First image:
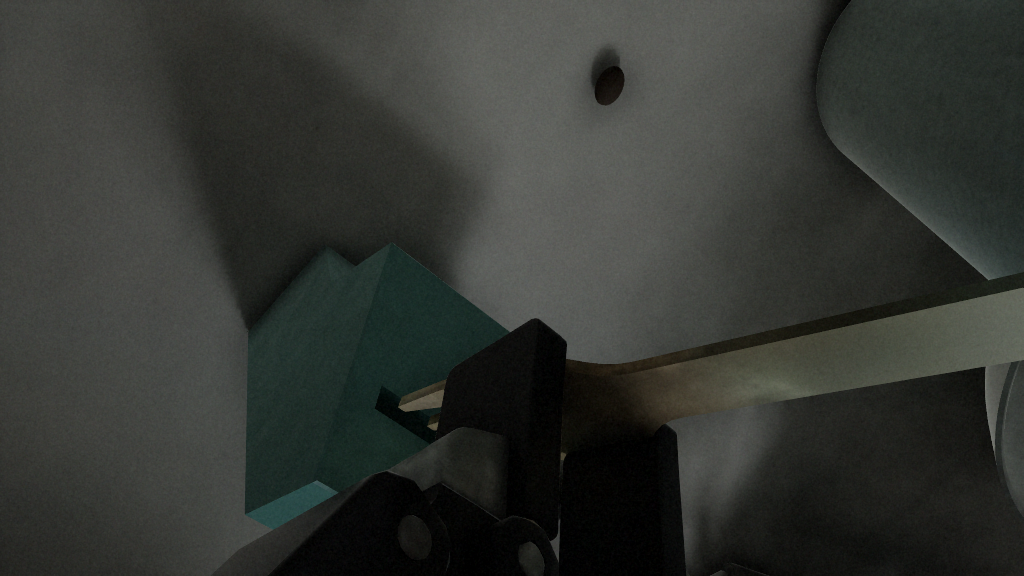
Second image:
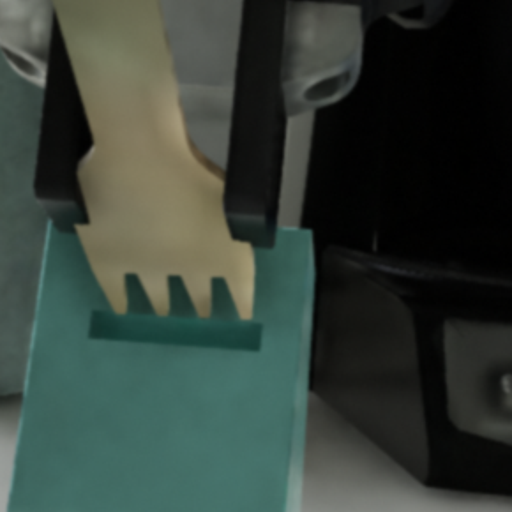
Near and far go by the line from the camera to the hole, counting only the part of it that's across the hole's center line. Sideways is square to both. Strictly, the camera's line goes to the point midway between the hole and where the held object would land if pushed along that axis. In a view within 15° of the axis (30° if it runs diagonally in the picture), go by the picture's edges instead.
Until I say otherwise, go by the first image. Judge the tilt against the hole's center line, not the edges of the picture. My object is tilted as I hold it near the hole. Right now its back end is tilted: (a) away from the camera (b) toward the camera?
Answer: b
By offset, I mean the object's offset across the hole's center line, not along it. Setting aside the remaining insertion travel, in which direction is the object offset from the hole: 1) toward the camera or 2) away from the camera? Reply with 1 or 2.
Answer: 1
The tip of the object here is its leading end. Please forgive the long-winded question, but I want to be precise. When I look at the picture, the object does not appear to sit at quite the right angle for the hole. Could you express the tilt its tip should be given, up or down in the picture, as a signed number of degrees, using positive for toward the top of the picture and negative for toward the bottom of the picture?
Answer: -9°
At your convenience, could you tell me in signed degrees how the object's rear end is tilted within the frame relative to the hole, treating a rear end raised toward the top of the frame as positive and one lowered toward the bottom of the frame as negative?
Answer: -9°
